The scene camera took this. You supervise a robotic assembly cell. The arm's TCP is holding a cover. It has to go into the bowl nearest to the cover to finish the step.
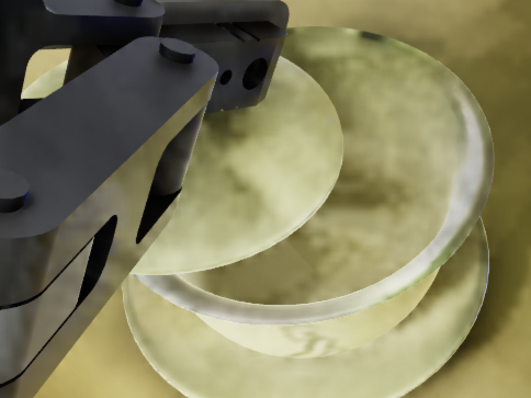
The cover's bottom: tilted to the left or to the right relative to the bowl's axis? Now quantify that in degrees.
8° left
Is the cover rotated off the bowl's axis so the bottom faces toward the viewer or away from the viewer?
Toward
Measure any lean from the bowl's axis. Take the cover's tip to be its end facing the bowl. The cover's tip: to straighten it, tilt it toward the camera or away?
Away, by 2°.
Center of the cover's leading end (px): [172, 140]
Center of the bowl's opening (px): [291, 152]
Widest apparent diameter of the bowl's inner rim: 371 px
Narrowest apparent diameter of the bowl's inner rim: 272 px
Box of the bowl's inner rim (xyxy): [107, 34, 475, 307]
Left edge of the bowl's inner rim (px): [107, 196]
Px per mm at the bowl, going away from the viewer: 3.2
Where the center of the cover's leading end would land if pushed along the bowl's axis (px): [181, 168]
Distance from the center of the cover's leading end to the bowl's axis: 25.0 mm
